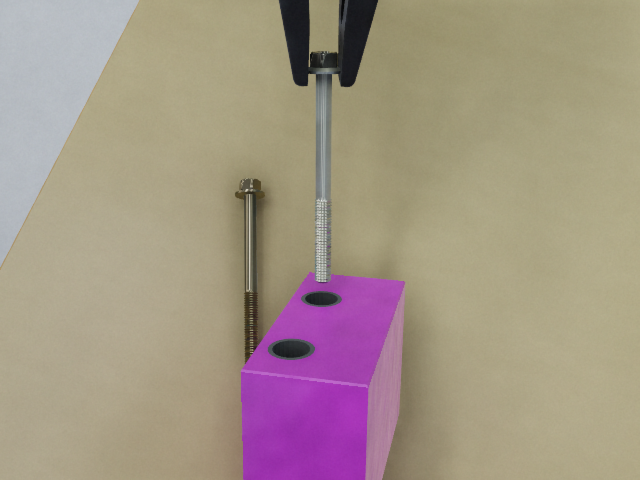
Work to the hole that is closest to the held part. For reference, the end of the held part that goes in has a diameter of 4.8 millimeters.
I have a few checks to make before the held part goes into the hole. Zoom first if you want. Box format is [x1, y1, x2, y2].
[240, 160, 410, 330]
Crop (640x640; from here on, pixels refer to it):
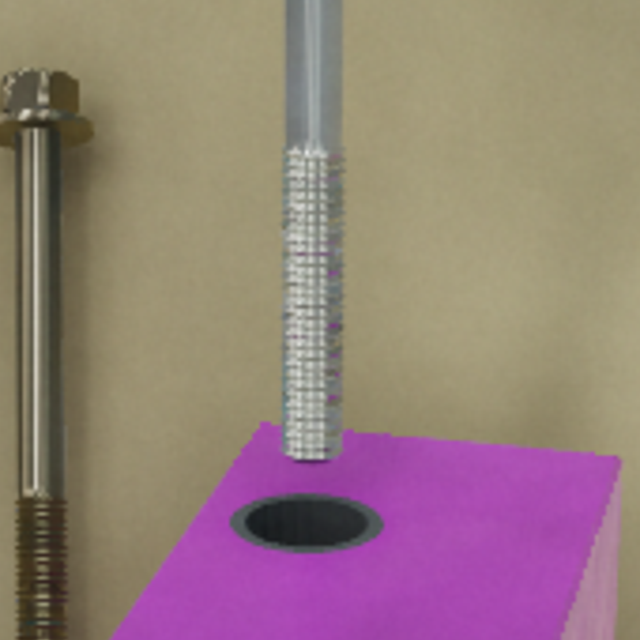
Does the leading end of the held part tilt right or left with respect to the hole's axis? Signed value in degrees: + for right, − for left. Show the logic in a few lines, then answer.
Leading end at (311, 457)
30 mm back along its center line: (313, 70)
If it were straight, that would be at (316, 72)
The difference has a component of 2.5 px left
At about 13.75 px/mm, that's 2.5 / 13.75 = 0.2 mm
Its back end leans asin(0.2 / 30) = 0° that way
So: 0
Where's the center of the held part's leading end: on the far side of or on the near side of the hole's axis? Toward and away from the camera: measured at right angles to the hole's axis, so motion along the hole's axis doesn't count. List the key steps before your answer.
Leading end at (311, 457), hole at (306, 522)
Gap along the axis ≈ 3.9 mm
Pushed straight in, it lands at (311, 504)
Its miss has a component of 18.2 px to the far side
Scale that way ≈ 5.1 px/mm
Offset = 18.2 / 5.1 = 3.6 mm
So: far side
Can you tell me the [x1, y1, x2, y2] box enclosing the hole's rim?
[245, 499, 368, 547]
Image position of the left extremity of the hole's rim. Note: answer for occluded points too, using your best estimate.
(244, 521)
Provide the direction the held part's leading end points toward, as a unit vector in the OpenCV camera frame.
[0.00, 0.96, 0.30]
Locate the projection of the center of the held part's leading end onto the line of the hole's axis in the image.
(307, 474)
